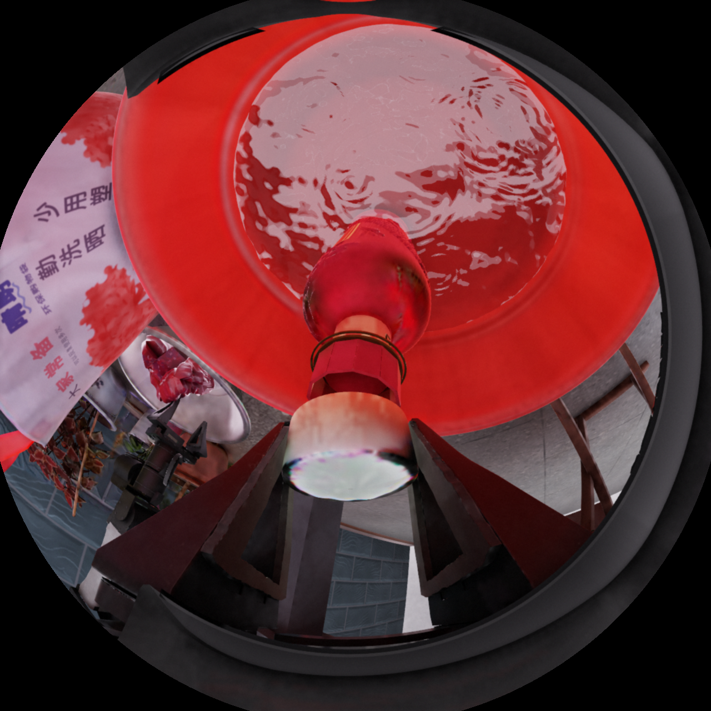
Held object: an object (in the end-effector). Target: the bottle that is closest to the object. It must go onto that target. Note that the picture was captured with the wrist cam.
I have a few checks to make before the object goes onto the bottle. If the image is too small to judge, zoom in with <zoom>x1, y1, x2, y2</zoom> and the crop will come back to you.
<zoom>240, 310, 430, 500</zoom>
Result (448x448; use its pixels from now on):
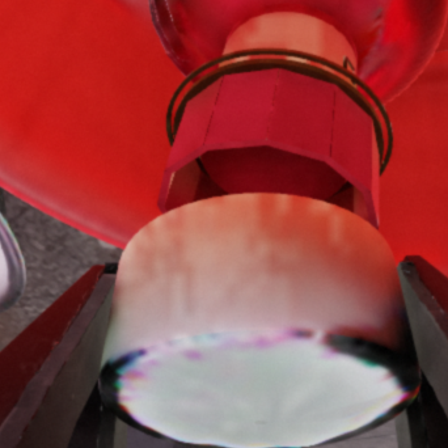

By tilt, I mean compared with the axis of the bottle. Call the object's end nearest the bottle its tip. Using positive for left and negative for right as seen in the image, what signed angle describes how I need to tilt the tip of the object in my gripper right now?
-8°

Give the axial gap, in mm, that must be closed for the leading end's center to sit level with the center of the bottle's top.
14 mm

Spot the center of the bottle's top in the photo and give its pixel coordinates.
(266, 218)

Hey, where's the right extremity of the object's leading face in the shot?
(390, 285)

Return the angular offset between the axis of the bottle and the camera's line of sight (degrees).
53°

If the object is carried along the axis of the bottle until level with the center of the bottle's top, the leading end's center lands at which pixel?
(267, 217)

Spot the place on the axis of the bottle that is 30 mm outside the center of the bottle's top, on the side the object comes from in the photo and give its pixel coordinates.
(241, 373)

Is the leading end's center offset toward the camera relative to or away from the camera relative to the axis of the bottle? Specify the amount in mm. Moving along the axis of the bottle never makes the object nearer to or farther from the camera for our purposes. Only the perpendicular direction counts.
0 mm

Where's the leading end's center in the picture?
(257, 282)

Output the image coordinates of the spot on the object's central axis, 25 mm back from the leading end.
(260, 424)

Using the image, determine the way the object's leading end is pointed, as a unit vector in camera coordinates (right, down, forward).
[-0.03, -0.64, 0.77]

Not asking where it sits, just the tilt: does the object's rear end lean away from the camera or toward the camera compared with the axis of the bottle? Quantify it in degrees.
Toward, 4°

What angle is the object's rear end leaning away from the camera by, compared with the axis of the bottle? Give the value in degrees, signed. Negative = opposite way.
-4

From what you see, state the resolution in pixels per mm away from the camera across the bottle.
3.3
